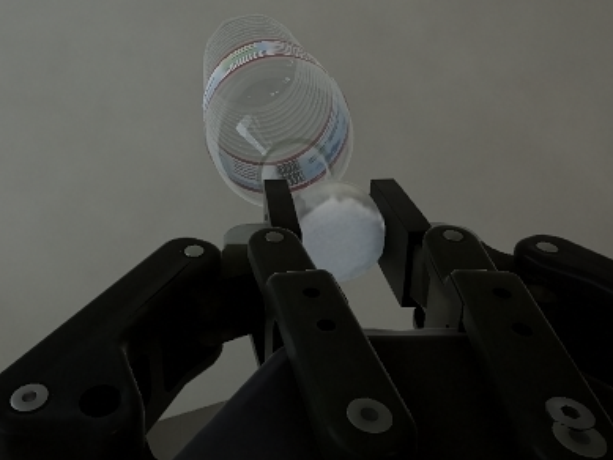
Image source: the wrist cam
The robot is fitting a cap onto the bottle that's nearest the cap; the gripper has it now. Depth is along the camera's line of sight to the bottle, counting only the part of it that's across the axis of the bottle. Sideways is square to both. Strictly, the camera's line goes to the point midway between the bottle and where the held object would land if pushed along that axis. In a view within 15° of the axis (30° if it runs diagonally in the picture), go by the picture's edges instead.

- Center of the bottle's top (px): [300, 187]
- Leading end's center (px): [330, 223]
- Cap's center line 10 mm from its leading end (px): [337, 238]
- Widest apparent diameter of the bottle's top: 67 px
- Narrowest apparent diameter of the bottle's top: 58 px
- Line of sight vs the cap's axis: 27°
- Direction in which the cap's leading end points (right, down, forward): [-0.01, -0.30, 0.95]
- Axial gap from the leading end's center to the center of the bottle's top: 24 mm
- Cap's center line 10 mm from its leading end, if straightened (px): [338, 241]
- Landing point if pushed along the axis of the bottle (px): [314, 187]

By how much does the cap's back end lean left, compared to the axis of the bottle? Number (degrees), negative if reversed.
0

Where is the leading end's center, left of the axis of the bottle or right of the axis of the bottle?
Right

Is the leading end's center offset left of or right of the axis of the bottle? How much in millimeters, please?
Right, 4 mm

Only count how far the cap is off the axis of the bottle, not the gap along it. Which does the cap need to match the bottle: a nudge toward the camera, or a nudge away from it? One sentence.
It needs a nudge toward the camera.
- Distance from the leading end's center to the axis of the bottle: 5 mm
